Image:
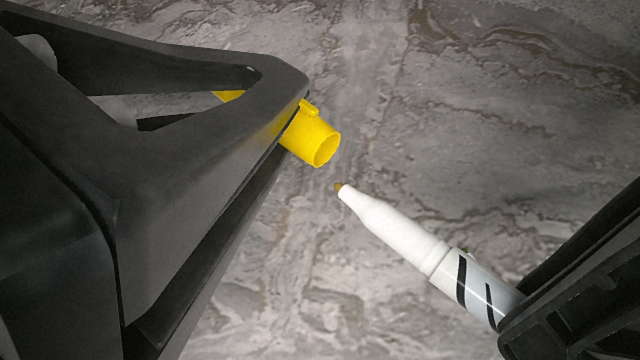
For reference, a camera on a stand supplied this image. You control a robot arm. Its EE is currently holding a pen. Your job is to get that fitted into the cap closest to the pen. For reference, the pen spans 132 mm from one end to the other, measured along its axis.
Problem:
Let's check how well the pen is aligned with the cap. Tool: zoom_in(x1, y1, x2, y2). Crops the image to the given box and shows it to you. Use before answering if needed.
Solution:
zoom_in(270, 100, 440, 270)
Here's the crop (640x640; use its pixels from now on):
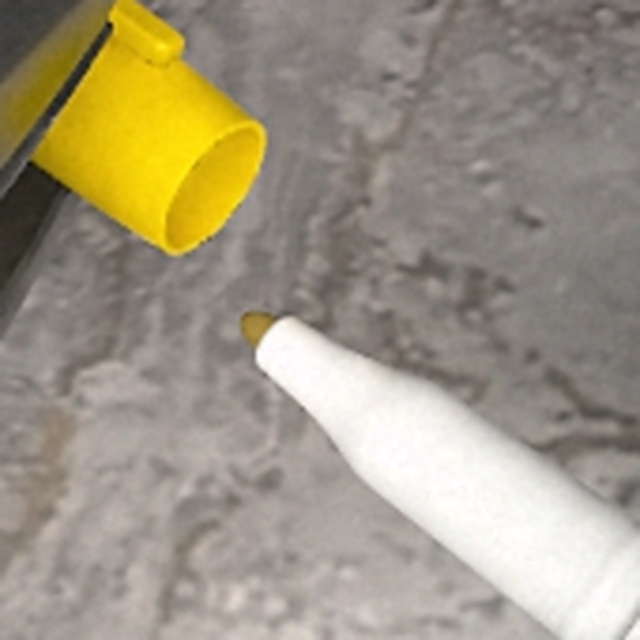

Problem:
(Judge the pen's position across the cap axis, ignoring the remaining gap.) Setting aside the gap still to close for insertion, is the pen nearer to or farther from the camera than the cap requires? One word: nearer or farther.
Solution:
farther

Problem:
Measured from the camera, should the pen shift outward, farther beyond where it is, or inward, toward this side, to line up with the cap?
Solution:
Inward

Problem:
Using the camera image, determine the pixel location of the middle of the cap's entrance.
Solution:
(214, 189)

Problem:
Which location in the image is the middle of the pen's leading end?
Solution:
(242, 316)

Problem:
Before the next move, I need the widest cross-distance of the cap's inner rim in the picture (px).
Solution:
140

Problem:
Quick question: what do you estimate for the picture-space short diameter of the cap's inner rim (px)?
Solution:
54

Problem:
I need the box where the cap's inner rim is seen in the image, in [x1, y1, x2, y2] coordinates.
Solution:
[167, 129, 259, 247]

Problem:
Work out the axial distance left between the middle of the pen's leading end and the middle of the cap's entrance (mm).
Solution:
6.4

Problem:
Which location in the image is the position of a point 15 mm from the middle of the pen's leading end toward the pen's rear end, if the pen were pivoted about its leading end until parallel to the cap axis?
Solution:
(417, 448)

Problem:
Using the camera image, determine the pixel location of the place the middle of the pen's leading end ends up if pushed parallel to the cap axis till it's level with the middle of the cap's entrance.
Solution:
(172, 263)
